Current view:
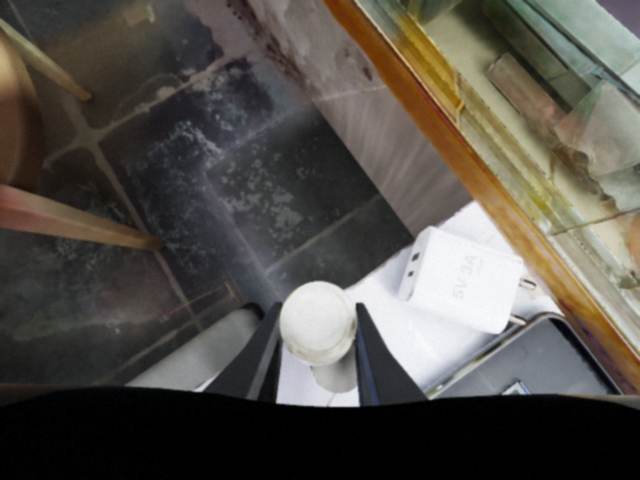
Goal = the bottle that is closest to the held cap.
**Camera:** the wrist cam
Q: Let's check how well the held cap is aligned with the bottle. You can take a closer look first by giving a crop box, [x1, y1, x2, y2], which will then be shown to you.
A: [190, 200, 420, 430]
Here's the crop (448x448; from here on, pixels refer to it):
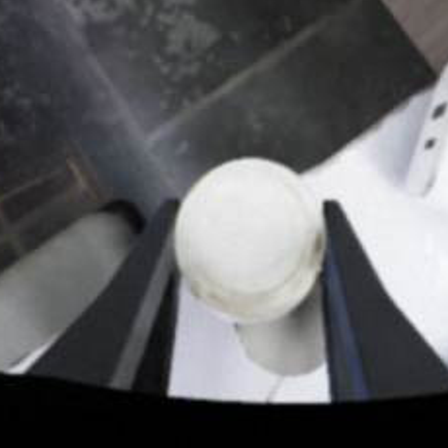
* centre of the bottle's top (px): (290, 318)
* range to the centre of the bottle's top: 15.3 cm
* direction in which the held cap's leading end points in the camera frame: [0.03, 0.43, 0.90]
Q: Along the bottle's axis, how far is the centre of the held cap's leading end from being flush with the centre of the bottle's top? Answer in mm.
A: Hard to tell from nearly end-on: roughly 0 to 16 mm. A side view would help.
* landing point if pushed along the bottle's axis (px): (251, 244)
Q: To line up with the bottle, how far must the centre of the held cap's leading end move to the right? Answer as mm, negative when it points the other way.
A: 9
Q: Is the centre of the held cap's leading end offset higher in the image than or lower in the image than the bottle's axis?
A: higher
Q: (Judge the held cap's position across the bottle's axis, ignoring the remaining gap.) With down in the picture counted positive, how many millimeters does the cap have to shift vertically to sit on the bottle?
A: 16 mm
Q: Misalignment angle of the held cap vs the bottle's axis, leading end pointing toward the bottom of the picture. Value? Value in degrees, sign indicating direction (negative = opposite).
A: 15
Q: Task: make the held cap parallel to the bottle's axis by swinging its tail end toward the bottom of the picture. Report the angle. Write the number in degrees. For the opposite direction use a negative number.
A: 15
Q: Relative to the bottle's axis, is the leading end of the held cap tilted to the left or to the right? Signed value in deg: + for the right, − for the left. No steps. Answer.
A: 1
